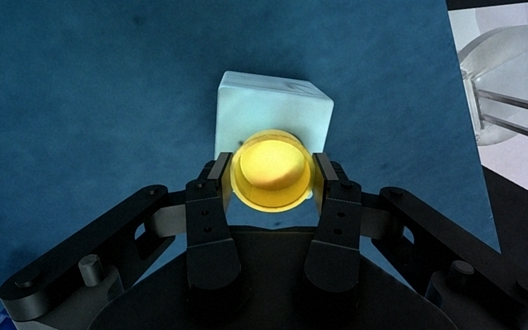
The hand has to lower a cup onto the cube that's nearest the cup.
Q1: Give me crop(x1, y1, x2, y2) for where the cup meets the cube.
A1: crop(180, 50, 400, 270)
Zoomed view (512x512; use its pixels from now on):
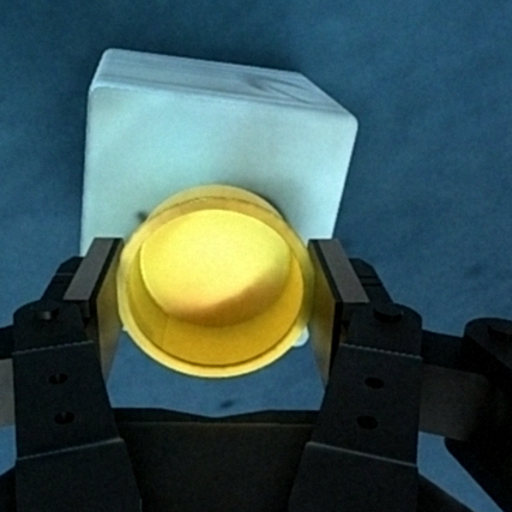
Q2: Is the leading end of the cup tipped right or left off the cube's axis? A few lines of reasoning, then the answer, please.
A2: Leading end at (214, 260)
10 mm back along its center line: (214, 277)
If it were straight, that would be at (218, 277)
The difference has a component of 3.8 px left
At about 4.08 px/mm, that's 3.8 / 4.08 = 0.9 mm
Its back end leans asin(0.9 / 10) = 5° that way, so its leading end points right
Answer: Right
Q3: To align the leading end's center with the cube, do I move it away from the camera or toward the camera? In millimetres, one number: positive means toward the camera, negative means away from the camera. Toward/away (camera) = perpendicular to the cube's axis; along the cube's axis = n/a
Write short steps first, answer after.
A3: Leading end at (214, 260), cube at (210, 230)
Gap along the axis ≈ 11.9 mm
Pushed straight on, it lands at (210, 242)
Its miss has a component of 10.9 px away from the camera
Scale that way ≈ 3.33 px/mm
Offset = 10.9 / 3.33 = 3.3 mm
Answer: 3.3
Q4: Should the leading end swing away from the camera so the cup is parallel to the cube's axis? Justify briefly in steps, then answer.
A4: Leading end at (214, 260)
10 mm back along its center line: (214, 277)
If it were straight, that would be at (218, 277)
The difference has a component of 1.1 px toward the camera
At about 3.62 px/mm, that's 1.1 / 3.62 = 0.3 mm
Its back end leans asin(0.3 / 10) = 2° that way, so its leading end points away from the camera
Answer: No
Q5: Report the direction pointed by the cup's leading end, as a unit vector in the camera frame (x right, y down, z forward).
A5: [0.03, -0.43, 0.90]
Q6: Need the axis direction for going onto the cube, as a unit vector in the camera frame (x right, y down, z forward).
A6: [-0.07, -0.43, 0.90]
